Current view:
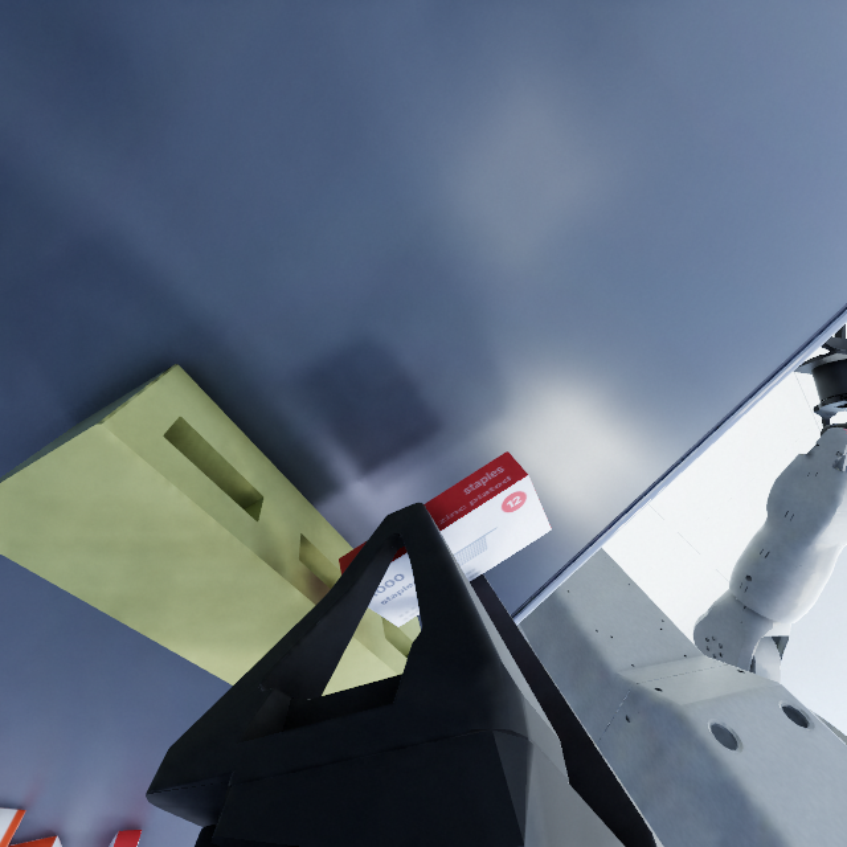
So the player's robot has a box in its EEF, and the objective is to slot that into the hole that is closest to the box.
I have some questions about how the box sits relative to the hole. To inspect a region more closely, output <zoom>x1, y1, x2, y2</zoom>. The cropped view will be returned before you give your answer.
<zoom>250, 360, 660, 770</zoom>
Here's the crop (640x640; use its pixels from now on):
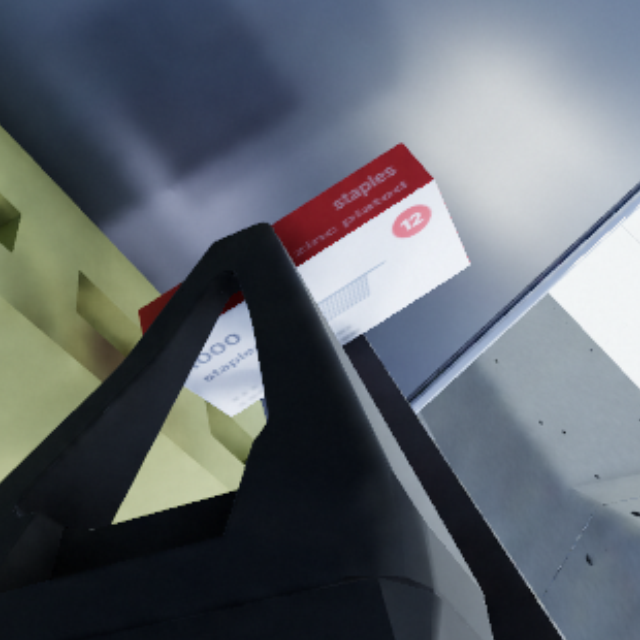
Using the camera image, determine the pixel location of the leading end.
(186, 366)
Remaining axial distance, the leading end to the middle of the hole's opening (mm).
12.0 mm
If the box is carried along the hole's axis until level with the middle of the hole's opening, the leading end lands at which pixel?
(140, 394)
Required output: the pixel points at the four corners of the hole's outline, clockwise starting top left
(78, 269), (164, 352), (168, 396), (75, 311)
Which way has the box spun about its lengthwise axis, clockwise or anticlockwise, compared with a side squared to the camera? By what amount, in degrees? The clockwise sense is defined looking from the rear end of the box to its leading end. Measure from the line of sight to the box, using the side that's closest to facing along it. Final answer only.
clockwise, 33 degrees
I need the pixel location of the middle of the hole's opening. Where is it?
(124, 334)
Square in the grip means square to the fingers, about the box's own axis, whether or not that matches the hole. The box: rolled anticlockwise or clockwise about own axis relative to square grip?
anticlockwise
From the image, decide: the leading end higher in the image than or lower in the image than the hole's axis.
lower
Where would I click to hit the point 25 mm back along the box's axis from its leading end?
(279, 307)
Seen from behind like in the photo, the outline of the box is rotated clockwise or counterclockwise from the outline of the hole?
counterclockwise
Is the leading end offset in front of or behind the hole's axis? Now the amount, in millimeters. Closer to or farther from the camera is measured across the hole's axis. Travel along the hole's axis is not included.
in front, 5.6 mm
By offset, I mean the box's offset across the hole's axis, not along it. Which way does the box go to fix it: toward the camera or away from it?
Away from the camera, 5.6 mm.
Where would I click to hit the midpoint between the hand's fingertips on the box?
(290, 288)
